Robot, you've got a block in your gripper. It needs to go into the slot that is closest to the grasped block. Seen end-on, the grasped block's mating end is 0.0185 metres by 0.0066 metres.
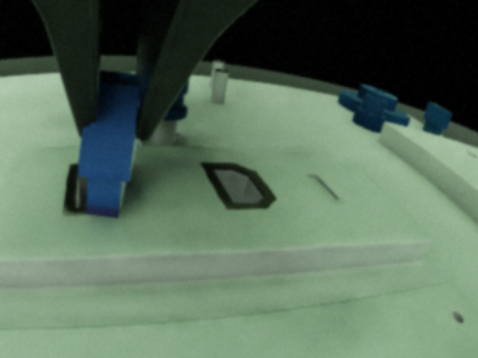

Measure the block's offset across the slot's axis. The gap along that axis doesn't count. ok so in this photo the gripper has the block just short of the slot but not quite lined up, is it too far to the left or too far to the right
too far to the right
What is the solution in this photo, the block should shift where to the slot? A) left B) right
A
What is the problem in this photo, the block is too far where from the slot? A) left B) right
B
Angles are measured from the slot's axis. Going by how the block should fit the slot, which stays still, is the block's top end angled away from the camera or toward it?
The top end is angled 2.6 degrees toward the camera.
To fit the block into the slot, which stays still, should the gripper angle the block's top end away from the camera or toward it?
Angle the top end 2.6 degrees away from the camera.
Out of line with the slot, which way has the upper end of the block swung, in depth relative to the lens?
Toward the lens
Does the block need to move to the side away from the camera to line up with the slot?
Yes
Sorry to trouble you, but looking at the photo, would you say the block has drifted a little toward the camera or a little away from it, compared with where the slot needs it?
toward
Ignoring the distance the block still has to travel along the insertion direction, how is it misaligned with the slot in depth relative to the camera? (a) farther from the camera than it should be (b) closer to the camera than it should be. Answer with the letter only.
b
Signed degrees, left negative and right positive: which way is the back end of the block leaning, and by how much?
+3.0°
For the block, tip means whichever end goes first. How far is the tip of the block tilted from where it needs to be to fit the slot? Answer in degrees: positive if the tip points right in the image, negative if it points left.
-3.0°
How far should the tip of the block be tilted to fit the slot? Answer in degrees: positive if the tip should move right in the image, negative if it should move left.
+3.0°
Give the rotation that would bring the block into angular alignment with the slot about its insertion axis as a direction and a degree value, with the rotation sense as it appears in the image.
anticlockwise 10.8 deg
